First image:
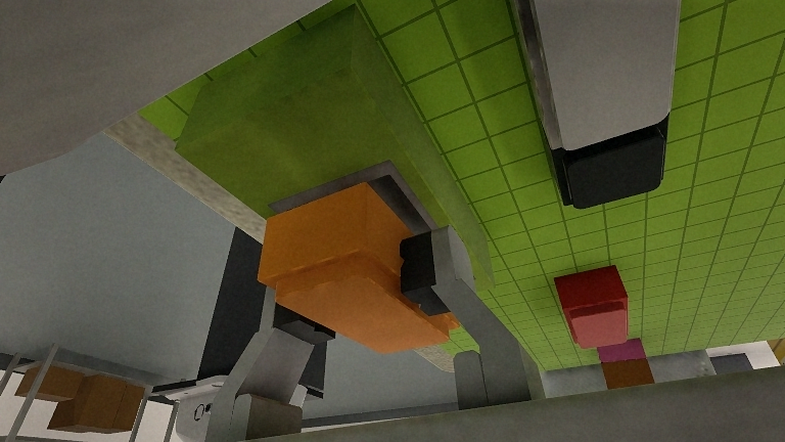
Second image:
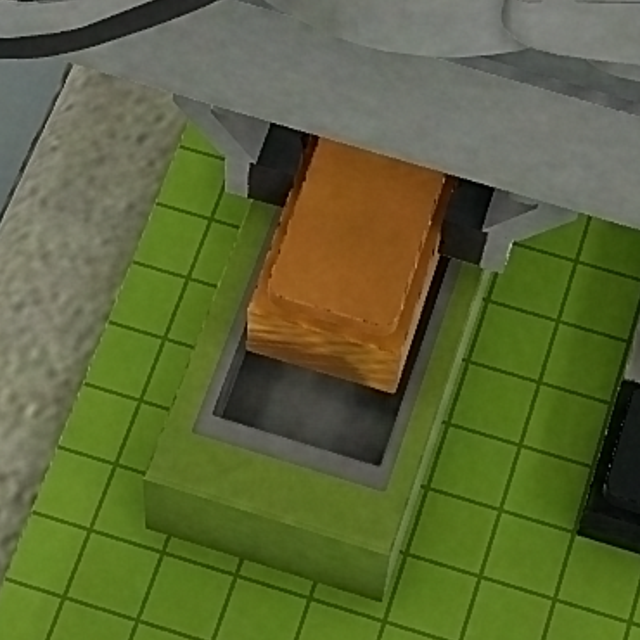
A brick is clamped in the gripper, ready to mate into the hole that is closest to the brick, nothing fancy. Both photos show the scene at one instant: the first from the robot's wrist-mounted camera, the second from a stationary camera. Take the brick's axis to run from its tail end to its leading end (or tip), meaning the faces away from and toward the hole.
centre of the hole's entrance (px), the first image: [387, 248]
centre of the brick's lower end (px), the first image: [373, 251]
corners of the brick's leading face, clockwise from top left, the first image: [266, 217], [365, 180], [453, 277], [378, 296]
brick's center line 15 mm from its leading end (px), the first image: [374, 295]
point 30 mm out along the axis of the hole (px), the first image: [388, 330]
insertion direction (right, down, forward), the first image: [-0.02, -0.81, 0.58]
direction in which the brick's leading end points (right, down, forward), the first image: [-0.04, -0.83, 0.56]
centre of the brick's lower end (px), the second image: [364, 240]
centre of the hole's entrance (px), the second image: [345, 301]
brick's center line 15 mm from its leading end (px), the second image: [368, 206]
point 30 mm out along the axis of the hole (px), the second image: [352, 230]
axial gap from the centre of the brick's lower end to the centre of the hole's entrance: 7.6 mm
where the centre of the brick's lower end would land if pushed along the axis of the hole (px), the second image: [362, 258]
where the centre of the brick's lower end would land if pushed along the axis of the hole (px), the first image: [373, 232]

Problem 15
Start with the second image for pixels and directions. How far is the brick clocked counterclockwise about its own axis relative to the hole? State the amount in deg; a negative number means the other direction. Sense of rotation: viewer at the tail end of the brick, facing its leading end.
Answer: 1

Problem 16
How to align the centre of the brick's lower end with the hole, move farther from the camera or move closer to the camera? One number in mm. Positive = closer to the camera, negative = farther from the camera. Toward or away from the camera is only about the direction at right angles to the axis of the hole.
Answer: 10.7

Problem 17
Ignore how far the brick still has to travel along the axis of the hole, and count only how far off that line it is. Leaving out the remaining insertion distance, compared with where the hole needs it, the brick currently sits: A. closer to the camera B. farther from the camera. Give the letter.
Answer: B

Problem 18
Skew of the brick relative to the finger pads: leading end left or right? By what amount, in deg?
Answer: 1° right

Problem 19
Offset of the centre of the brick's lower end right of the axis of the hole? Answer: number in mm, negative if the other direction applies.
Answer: 2.7

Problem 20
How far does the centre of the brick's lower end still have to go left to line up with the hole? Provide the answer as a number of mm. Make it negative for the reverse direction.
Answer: 2.7

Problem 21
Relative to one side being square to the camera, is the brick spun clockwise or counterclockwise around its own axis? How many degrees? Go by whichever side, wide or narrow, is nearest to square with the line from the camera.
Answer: 11° clockwise

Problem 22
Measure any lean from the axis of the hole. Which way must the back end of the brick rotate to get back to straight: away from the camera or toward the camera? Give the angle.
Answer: Away from the camera, 2°

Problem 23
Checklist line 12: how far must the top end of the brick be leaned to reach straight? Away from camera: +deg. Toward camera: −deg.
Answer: 2°

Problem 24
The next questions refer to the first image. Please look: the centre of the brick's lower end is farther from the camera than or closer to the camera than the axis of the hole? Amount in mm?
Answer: 10.0 mm closer

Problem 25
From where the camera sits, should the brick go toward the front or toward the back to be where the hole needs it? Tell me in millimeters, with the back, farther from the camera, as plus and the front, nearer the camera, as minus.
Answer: +10.0 mm

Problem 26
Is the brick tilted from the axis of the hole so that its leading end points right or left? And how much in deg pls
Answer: 1° left

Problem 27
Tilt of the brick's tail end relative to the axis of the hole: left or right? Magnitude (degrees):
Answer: 1° right
